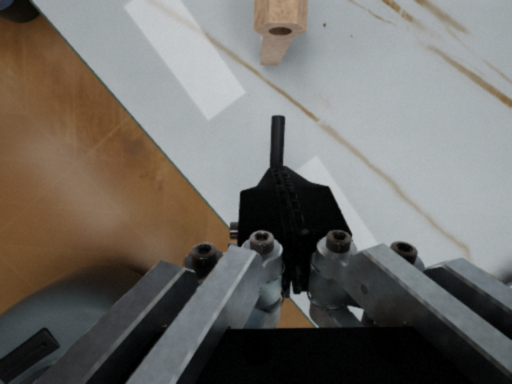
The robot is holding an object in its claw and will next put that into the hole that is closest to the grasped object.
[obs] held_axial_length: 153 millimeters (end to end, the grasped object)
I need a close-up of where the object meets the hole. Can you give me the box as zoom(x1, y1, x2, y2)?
zoom(190, 10, 380, 200)
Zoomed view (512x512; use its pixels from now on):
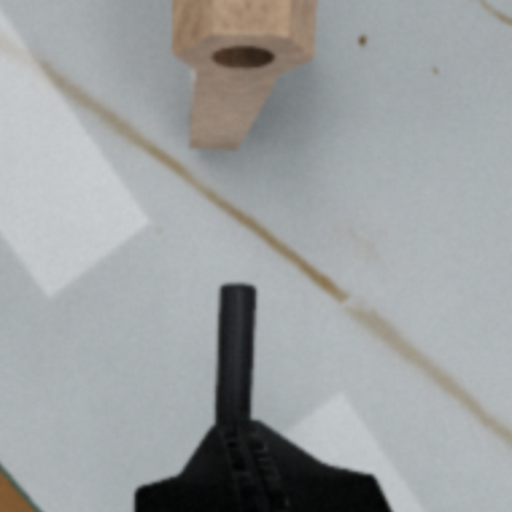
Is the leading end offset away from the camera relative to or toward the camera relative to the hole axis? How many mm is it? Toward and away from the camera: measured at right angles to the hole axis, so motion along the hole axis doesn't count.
Toward, 2.4 mm
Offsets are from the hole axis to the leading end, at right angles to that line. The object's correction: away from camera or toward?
Away from the camera.
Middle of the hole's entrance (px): (242, 57)
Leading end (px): (238, 284)
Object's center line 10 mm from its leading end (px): (235, 350)
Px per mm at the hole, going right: 6.7
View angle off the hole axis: 72°
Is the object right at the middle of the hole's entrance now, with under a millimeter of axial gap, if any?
No
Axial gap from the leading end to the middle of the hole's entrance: 33.3 mm
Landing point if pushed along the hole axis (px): (246, 52)
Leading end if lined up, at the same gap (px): (234, 285)
